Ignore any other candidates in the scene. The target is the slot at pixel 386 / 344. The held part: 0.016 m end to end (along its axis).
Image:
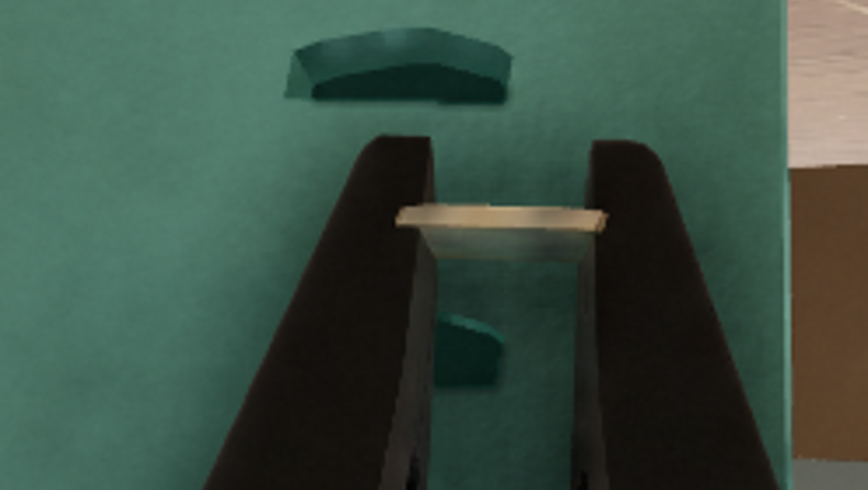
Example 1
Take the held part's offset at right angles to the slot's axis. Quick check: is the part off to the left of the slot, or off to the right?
It's off to the right.
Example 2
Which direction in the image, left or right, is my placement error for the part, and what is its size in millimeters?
Right, 7.4 mm
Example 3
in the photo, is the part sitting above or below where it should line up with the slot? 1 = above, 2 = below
1
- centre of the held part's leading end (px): [502, 250]
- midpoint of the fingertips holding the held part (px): [510, 192]
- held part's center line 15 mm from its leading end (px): [500, 217]
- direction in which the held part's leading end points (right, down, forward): [0.02, 0.19, 0.98]
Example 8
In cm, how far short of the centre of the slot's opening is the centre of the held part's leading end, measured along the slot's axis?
Hard to tell from nearly end-on: probably 0.50 to 1.60 cm. A side view would settle it.
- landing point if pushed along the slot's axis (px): [504, 270]
